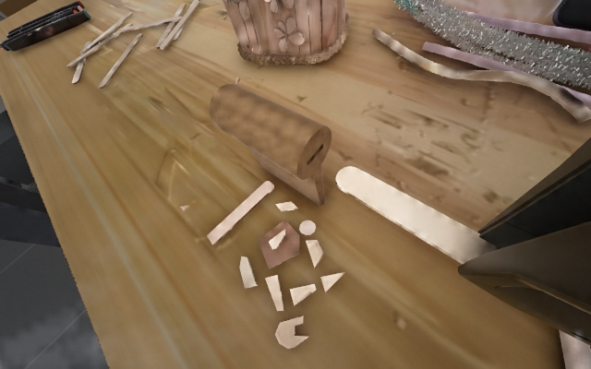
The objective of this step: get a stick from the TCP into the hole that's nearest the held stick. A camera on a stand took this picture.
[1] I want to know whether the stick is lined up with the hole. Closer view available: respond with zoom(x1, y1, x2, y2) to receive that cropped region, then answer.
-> zoom(260, 40, 470, 250)
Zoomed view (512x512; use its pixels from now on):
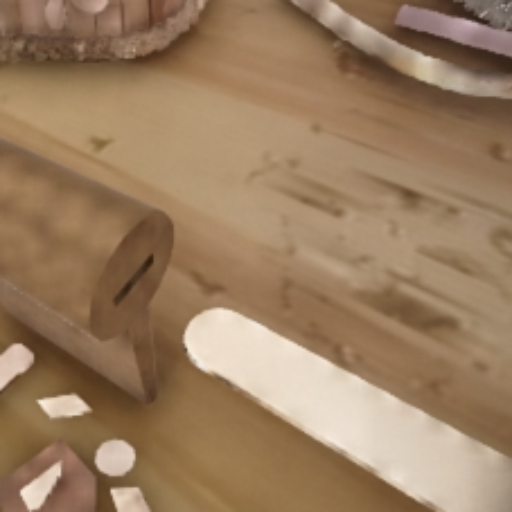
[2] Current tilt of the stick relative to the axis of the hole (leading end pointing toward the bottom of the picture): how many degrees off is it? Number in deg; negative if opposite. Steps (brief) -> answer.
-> Leading end at (190, 324)
30 mm back along its center line: (396, 442)
If it were straight, that would be at (397, 439)
The difference has a component of 3.1 px toward the bottom of the picture
At about 8.24 px/mm, that's 3.1 / 8.24 = 0.4 mm
Its rear end leans asin(0.4 / 30) = 1° that way, so its leading end points toward the top of the picture
=> -1
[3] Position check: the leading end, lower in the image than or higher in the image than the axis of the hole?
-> lower
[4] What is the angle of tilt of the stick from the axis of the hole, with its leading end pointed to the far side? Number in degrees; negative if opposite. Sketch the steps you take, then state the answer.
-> Leading end at (190, 324)
30 mm back along its center line: (396, 442)
If it were straight, that would be at (397, 439)
The difference has a component of 0.0 px to the far side
At about 1.29 px/mm, that's 0.0 / 1.29 = 0.0 mm
Its rear end leans asin(0.0 / 30) = 0° that way
=> 0
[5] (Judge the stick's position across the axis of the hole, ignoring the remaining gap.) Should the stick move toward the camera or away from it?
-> away
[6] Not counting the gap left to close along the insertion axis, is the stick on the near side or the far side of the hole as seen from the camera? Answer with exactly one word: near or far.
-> near
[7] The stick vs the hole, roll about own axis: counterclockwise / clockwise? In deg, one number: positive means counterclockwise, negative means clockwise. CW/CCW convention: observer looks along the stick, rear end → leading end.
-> 0
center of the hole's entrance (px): (134, 280)
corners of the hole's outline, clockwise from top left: (152, 252), (153, 262), (115, 308), (113, 299)
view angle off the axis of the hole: 66 deg
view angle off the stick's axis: 74 deg
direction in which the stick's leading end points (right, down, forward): [-0.76, -0.51, 0.41]
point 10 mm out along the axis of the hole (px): (185, 308)
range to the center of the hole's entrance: 8.2 cm
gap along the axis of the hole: 12.8 mm
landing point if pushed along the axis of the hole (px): (121, 285)
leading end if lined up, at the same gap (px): (201, 316)
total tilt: 1 deg
